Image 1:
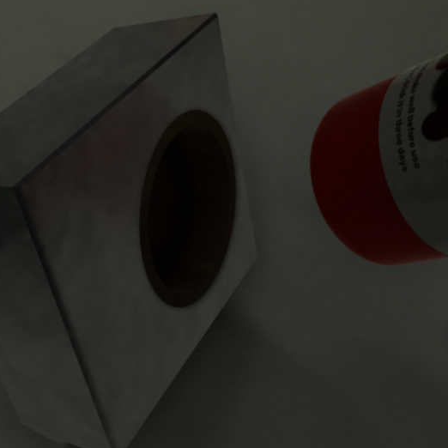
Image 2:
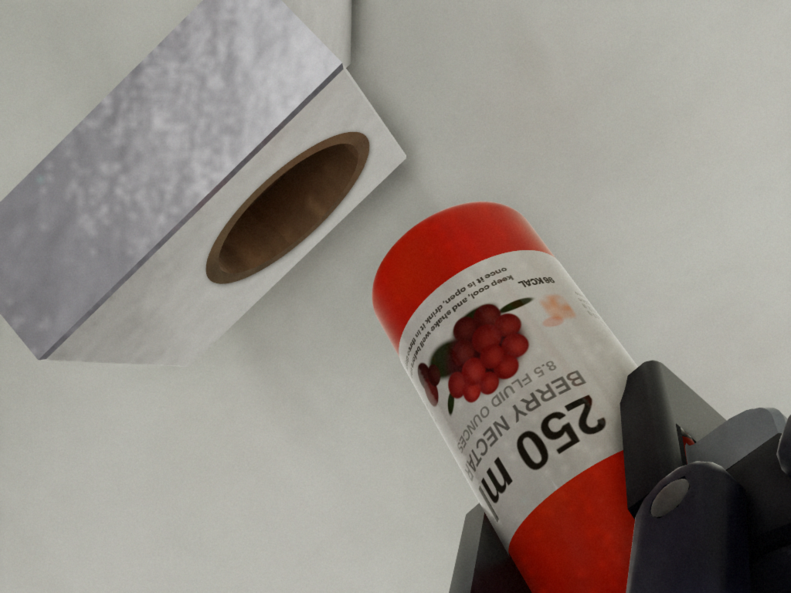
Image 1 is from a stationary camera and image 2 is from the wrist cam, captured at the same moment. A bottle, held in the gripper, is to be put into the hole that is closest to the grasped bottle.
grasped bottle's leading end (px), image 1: [362, 183]
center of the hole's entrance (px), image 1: [192, 210]
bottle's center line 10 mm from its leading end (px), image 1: [415, 168]
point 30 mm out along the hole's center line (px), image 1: [357, 222]
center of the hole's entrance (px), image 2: [290, 210]
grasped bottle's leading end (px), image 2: [445, 260]
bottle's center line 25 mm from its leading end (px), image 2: [512, 363]
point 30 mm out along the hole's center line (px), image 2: [398, 328]
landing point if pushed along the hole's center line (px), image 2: [348, 157]
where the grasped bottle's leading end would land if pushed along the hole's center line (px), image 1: [224, 178]
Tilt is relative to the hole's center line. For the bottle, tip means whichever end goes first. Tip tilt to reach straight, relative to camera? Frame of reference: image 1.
21.9° toward the camera.
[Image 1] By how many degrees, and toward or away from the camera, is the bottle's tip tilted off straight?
21.9 degrees, away from the camera.
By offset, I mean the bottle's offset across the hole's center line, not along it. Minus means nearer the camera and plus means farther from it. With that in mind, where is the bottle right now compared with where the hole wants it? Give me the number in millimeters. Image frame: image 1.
+12.8 mm
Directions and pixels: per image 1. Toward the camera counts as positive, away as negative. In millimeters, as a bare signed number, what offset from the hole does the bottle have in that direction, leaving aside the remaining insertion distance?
-12.8
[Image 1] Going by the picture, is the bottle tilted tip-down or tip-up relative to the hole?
tip-down
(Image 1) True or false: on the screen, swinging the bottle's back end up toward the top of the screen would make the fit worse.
True
